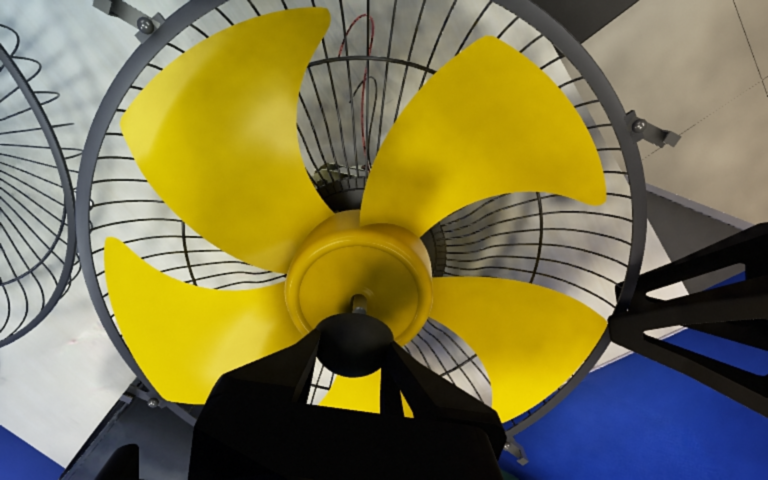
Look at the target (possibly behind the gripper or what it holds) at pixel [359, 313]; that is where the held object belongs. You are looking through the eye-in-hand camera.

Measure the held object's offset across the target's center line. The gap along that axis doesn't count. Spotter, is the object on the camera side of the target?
No
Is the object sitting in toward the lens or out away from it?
out
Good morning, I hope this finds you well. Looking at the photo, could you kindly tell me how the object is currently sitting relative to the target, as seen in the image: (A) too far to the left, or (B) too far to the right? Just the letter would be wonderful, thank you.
A
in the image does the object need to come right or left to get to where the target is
right
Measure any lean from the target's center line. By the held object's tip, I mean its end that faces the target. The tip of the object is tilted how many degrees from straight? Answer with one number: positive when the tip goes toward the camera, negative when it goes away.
+17°
